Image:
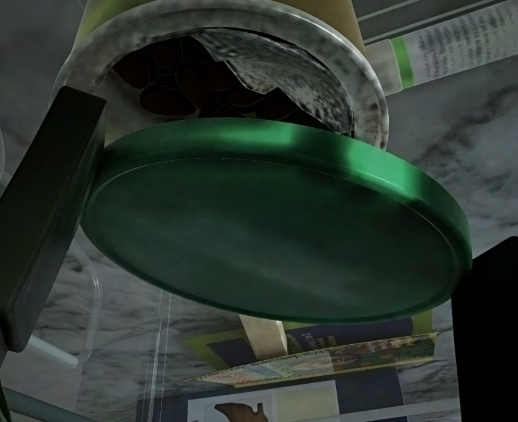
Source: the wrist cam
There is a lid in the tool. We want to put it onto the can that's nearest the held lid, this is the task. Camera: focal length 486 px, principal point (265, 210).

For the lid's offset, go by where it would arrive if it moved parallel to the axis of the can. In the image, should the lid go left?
Yes
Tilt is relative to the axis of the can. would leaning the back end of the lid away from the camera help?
no
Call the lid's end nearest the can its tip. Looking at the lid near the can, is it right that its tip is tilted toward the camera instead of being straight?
Yes
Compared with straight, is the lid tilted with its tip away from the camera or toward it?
It's tilted with its tip toward the camera.
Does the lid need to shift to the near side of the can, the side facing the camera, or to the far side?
near
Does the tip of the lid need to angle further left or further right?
Further left
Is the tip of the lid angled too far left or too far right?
Too far right
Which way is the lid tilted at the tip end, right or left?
Right
